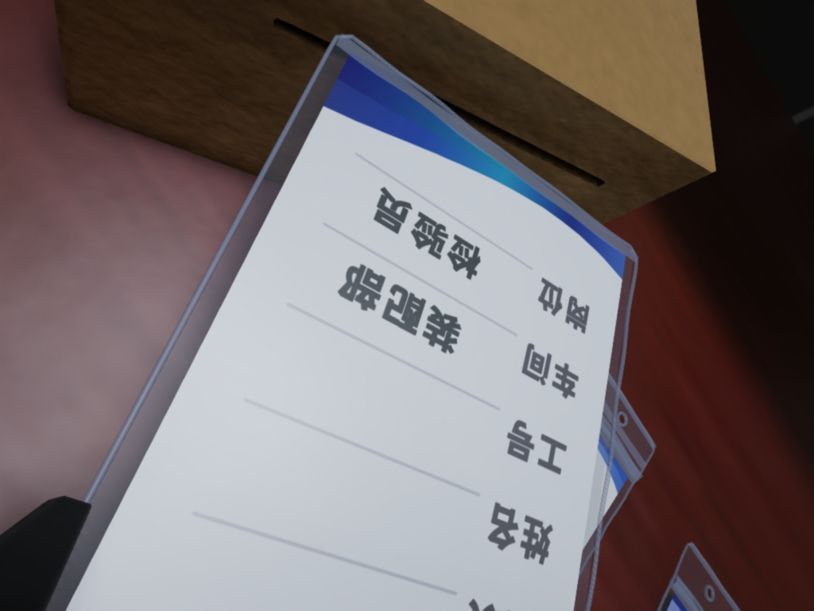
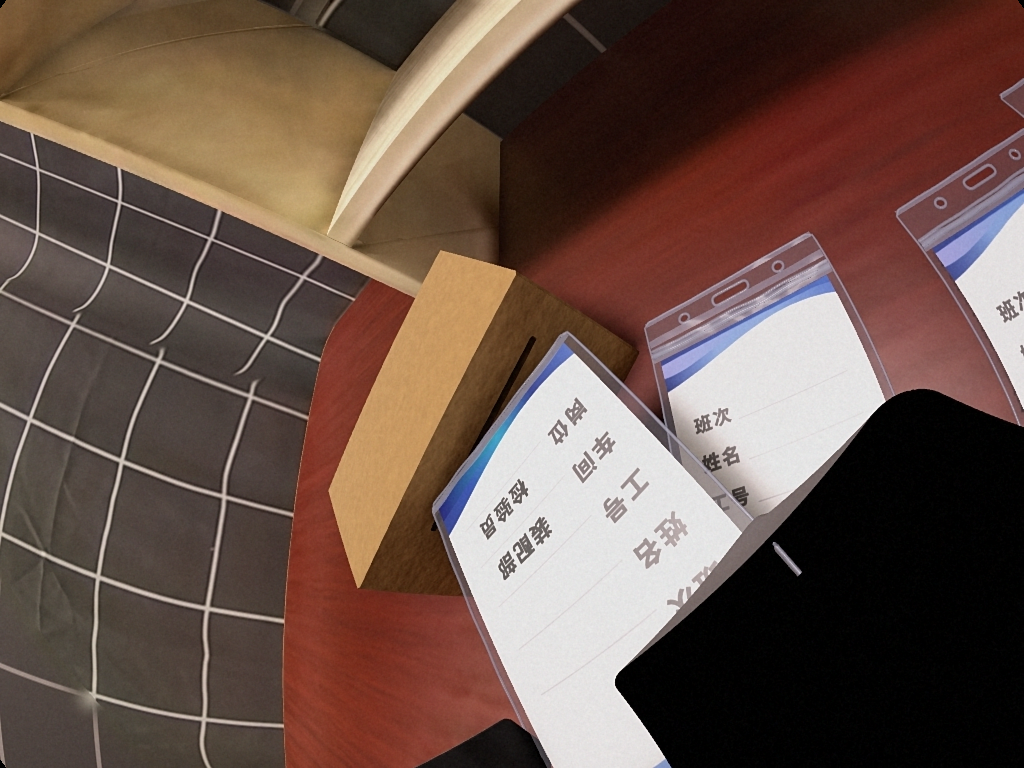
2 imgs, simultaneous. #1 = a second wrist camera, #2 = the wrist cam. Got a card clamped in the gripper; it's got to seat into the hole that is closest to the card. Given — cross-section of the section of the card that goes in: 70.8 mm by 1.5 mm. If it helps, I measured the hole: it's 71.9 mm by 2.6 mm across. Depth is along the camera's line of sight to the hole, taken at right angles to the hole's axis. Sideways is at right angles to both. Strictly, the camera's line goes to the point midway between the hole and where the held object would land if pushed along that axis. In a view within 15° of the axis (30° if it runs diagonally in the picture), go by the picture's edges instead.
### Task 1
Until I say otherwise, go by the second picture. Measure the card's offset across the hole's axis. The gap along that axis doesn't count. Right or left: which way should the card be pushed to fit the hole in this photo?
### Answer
It should be pushed to the left.
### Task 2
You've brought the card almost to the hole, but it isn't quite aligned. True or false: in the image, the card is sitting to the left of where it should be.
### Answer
False
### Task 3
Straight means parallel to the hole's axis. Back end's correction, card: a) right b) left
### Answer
a
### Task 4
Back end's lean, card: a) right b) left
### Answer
b
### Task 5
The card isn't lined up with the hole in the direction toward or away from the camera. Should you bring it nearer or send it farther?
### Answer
Farther
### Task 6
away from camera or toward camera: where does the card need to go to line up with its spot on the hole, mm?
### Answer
away from camera, 6.6 mm
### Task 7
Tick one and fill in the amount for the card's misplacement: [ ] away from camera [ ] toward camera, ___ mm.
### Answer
Toward camera, 6.6 mm
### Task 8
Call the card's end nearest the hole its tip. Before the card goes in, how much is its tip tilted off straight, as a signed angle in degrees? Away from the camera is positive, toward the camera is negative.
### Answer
-6°
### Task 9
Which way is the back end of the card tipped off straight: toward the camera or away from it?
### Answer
The back end is tipped away from the camera.
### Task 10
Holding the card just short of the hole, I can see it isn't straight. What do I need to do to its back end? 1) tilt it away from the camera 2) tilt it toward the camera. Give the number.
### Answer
2
